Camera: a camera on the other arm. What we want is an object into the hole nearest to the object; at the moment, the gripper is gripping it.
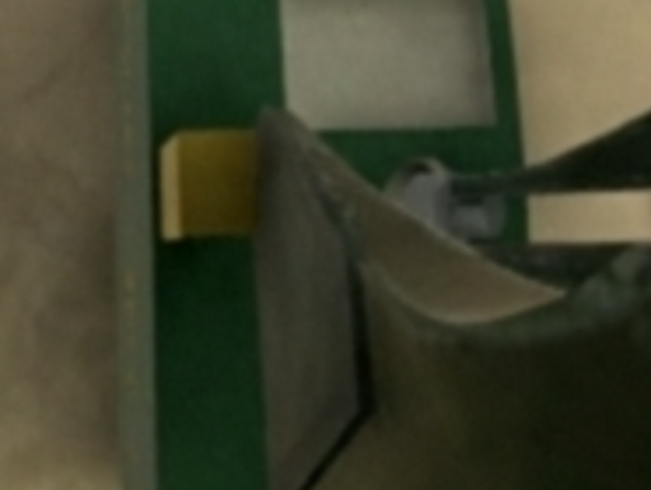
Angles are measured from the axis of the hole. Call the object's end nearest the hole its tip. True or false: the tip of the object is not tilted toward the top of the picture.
False
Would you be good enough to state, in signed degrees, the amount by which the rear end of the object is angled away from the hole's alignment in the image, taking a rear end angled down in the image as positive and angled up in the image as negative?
+6°
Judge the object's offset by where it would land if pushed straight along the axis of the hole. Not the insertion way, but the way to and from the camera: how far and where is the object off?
8.6 mm too close to the camera
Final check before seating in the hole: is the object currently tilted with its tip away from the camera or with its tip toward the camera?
It is tilted with its tip 24° toward the camera.
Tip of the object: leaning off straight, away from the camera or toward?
Toward
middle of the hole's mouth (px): [424, 202]
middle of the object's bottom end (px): [421, 214]
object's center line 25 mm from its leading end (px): [487, 214]
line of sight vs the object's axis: 55°
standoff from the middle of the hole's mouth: 11.6 mm
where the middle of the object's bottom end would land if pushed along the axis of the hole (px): [403, 215]
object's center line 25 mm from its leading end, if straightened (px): [463, 209]
